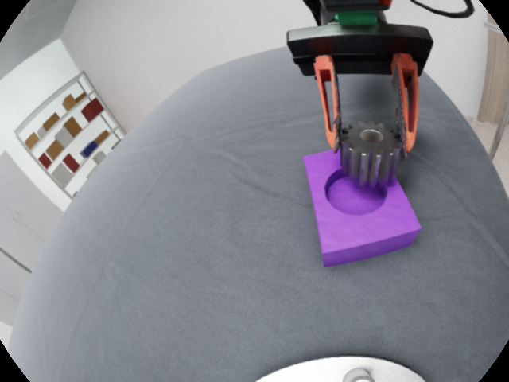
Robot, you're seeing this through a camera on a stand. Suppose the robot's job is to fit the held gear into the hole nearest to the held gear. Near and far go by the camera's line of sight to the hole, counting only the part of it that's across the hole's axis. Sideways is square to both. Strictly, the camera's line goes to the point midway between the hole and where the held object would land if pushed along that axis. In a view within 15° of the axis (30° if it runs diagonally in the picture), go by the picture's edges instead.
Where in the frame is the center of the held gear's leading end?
(368, 166)

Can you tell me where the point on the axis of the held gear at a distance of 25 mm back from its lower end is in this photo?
(371, 136)

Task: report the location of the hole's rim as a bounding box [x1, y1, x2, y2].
[324, 165, 387, 215]

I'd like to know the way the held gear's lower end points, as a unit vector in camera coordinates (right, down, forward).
[0.28, 0.68, 0.67]

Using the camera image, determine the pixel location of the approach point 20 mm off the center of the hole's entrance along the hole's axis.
(356, 167)

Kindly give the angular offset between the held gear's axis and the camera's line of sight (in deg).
51 deg

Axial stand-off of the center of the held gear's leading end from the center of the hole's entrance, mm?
8 mm

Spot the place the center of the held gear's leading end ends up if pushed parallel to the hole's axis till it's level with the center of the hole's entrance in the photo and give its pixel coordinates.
(368, 174)

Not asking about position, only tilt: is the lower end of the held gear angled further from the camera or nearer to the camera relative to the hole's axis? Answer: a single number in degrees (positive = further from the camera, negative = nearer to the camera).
-4

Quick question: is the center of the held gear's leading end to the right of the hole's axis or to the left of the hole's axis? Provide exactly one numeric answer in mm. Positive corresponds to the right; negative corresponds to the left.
8

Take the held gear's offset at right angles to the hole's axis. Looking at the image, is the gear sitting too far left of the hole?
No

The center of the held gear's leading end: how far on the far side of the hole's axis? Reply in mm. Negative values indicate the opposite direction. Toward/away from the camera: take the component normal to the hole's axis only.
14
